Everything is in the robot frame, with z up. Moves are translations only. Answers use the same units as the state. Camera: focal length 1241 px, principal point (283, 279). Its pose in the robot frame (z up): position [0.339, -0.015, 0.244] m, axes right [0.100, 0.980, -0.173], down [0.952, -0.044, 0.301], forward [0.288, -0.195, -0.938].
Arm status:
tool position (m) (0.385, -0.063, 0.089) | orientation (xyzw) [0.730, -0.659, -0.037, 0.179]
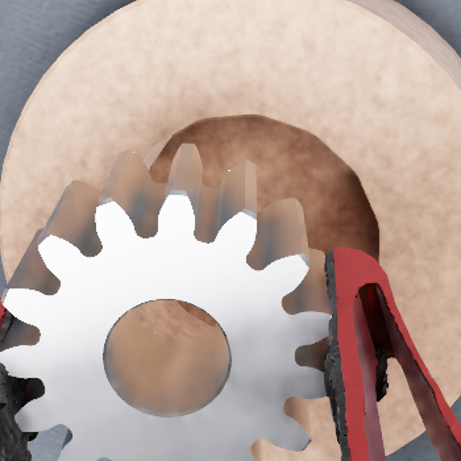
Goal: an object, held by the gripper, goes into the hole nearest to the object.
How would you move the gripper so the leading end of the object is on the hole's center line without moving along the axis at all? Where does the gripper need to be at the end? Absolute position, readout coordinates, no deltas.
(0.388, -0.060, 0.089)
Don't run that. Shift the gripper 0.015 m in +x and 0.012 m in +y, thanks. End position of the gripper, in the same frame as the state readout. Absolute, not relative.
(0.400, -0.051, 0.089)
